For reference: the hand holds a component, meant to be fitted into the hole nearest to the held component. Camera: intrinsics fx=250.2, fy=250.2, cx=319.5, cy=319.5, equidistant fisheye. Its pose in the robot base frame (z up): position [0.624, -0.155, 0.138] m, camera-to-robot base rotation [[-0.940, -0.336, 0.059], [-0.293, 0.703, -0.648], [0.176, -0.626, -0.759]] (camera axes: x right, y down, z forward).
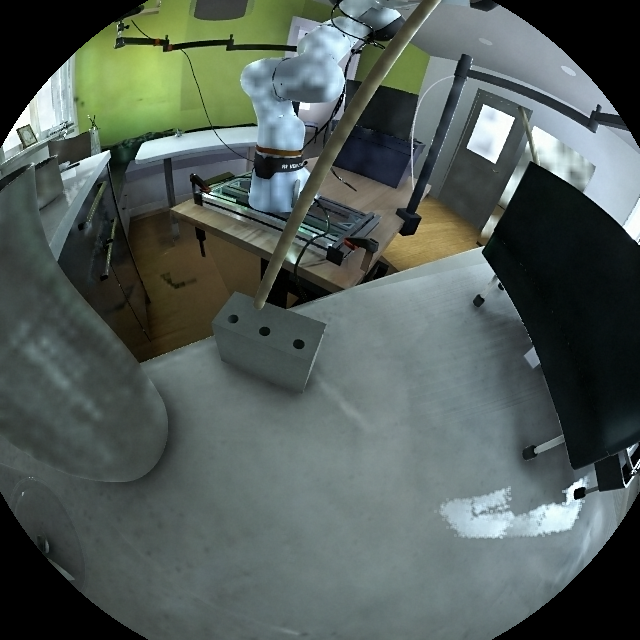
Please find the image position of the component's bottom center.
(257, 307)
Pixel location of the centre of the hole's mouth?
(264, 331)
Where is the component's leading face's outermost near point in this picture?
(257, 310)
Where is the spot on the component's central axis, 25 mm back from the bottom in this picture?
(272, 269)
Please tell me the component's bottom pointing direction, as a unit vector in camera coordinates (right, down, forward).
[-0.44, 0.67, 0.60]
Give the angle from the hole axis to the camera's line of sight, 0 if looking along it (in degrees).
36
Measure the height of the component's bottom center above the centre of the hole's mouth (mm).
20.3
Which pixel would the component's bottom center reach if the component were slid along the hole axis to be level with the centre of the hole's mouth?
(257, 330)
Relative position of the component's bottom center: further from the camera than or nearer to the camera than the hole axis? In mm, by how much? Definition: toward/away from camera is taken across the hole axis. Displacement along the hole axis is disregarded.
1.0 mm further
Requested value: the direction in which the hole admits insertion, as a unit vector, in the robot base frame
[0.00, 0.00, -1.00]
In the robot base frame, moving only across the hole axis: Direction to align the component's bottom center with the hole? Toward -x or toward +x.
-x
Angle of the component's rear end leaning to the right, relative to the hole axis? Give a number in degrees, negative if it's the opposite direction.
+17
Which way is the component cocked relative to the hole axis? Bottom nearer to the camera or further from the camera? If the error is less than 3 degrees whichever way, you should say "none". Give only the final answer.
Nearer
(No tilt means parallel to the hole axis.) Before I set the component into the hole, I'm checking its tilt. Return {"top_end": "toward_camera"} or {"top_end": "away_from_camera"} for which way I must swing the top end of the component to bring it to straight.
{"top_end": "toward_camera"}
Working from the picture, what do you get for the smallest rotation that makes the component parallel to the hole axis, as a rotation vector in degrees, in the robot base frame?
[-12, 13, 0]
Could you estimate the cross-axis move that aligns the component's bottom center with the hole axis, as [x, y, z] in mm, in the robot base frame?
[-4.1, -1.0, 0.0]
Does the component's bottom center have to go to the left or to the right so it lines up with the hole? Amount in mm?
4.1 mm right
